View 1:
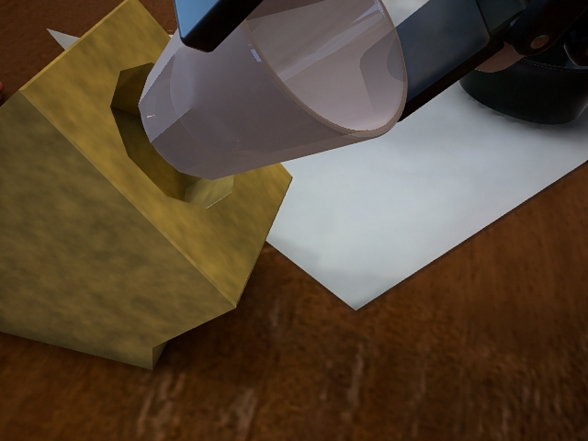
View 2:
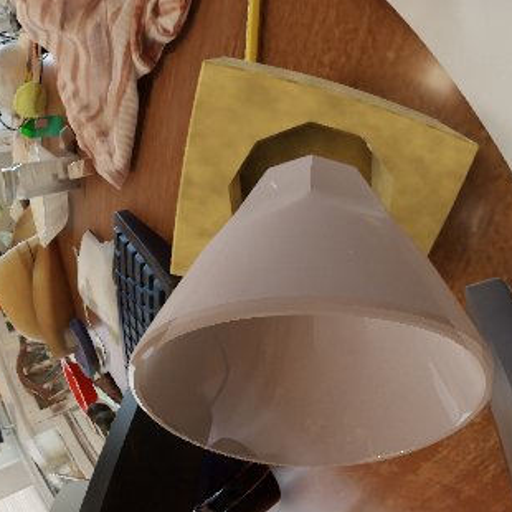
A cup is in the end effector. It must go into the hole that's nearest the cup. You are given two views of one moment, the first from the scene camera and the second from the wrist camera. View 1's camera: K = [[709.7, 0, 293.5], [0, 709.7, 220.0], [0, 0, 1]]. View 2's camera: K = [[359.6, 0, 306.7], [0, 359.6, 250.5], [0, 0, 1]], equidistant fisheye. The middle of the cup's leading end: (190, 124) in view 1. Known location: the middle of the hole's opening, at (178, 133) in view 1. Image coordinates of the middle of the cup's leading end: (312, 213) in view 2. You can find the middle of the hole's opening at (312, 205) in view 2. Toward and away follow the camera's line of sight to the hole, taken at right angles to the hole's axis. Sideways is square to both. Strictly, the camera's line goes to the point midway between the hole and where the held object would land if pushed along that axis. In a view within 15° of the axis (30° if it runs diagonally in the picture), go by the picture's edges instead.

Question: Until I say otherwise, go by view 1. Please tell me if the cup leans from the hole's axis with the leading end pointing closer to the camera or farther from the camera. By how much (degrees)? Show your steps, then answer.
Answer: If it were straight, the cup would be seen about 54° from end-on
It's seen about 45° from end-on
Its back end leans 54 - 45 = 9° closer to the camera, so its leading end points farther from the camera
Answer: Farther, 9°
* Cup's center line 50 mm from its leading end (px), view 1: (307, 38)
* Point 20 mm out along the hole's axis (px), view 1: (225, 100)
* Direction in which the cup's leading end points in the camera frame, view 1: [-0.67, 0.32, 0.67]
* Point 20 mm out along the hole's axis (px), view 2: (319, 241)
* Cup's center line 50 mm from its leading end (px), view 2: (312, 383)
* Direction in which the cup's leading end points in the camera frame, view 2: [0.01, -0.65, 0.76]
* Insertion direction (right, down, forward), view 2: [-0.07, -0.53, 0.84]
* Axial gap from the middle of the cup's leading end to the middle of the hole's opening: 5.6 mm
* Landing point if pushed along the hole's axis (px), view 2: (311, 205)
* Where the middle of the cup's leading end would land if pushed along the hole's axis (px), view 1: (178, 133)
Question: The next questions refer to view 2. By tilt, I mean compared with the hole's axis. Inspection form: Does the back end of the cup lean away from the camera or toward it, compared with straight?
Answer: The back end leans 7° away from the camera.
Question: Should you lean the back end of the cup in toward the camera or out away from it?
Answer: toward
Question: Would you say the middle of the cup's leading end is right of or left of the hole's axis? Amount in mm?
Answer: Left, 0.2 mm
